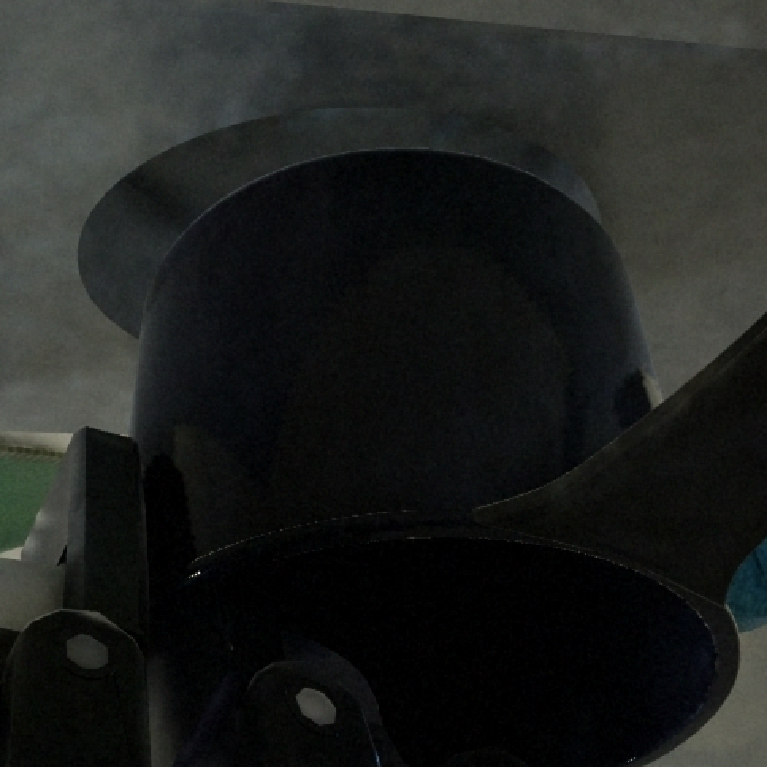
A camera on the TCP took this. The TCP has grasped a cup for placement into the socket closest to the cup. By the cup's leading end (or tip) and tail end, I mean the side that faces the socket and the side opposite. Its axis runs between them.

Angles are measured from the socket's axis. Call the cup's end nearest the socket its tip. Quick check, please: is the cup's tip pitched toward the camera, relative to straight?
No

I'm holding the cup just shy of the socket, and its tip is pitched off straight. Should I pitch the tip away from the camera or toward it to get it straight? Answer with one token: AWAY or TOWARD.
TOWARD

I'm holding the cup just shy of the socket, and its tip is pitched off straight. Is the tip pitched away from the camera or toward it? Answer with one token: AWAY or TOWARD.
AWAY

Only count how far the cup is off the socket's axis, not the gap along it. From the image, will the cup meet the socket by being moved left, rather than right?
Yes

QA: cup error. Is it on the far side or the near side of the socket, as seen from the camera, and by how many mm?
Near side, 2.5 mm

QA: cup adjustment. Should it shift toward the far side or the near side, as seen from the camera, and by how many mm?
Far side, 2.5 mm
